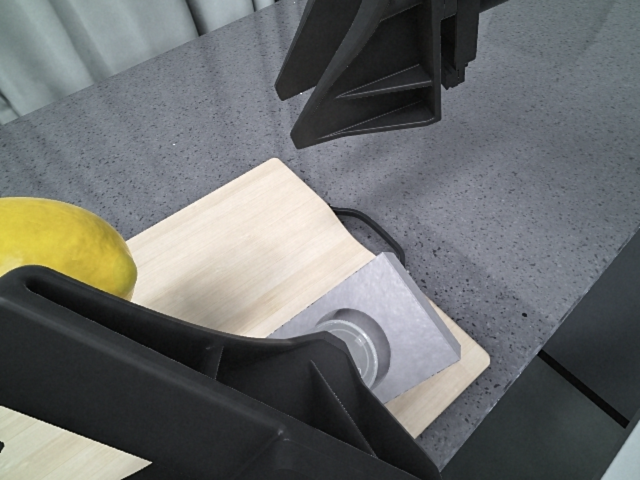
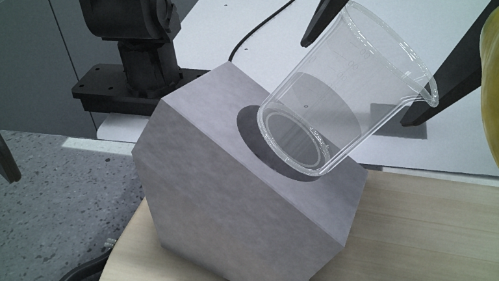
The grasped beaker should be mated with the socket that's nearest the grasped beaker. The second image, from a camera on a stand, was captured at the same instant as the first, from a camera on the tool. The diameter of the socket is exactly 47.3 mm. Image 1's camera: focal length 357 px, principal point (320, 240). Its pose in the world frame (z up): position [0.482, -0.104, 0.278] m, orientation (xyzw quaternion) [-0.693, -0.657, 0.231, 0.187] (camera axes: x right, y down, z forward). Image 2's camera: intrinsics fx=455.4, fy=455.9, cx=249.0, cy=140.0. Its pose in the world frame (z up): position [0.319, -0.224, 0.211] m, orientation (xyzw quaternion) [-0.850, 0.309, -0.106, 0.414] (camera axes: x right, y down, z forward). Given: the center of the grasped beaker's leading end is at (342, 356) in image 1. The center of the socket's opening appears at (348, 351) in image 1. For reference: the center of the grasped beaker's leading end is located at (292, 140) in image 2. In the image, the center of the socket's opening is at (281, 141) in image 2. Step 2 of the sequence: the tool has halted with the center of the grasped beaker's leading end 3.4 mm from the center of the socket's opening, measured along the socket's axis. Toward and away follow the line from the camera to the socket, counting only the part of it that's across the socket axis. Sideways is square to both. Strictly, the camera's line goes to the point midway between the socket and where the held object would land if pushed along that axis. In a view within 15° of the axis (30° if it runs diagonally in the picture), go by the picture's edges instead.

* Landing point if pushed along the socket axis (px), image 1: (344, 355)
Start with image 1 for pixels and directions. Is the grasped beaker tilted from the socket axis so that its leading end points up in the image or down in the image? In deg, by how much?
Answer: 3.4° up
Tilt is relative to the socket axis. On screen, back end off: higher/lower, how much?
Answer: Lower, 3.4°
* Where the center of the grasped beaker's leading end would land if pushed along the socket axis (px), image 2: (287, 145)
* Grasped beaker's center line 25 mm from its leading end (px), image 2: (329, 103)
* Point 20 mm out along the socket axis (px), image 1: (336, 360)
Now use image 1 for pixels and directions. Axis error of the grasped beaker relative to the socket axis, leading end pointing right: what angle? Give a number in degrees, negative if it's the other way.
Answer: 4.3
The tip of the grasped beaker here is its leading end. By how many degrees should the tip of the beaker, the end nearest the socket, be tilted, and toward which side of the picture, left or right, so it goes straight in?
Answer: 4.3° to the left
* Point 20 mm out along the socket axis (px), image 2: (307, 109)
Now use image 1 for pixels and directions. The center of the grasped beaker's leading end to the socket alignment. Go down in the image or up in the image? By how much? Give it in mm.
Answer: 2.5 mm up
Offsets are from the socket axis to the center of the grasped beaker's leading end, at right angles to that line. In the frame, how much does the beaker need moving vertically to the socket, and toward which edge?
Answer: 2.5 mm, toward the top edge
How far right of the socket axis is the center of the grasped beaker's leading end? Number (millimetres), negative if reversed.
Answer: -2.4
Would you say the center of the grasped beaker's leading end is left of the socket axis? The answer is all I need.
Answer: Yes
